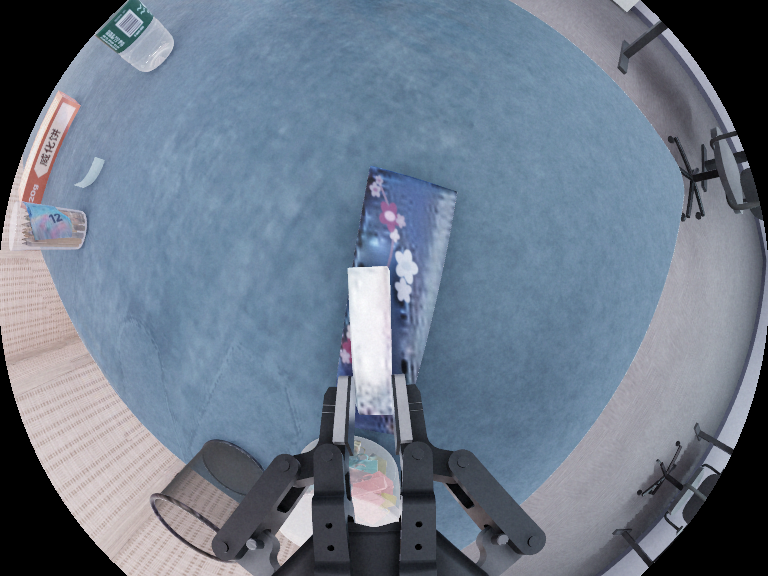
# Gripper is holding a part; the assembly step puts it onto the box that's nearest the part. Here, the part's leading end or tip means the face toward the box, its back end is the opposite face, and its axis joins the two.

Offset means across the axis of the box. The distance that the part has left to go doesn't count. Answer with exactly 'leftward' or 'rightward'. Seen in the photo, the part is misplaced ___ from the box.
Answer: leftward

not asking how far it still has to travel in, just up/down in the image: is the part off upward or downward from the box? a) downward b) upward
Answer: a

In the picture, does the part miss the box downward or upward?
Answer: It misses downward in the picture.

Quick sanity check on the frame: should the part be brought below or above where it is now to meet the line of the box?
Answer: Above
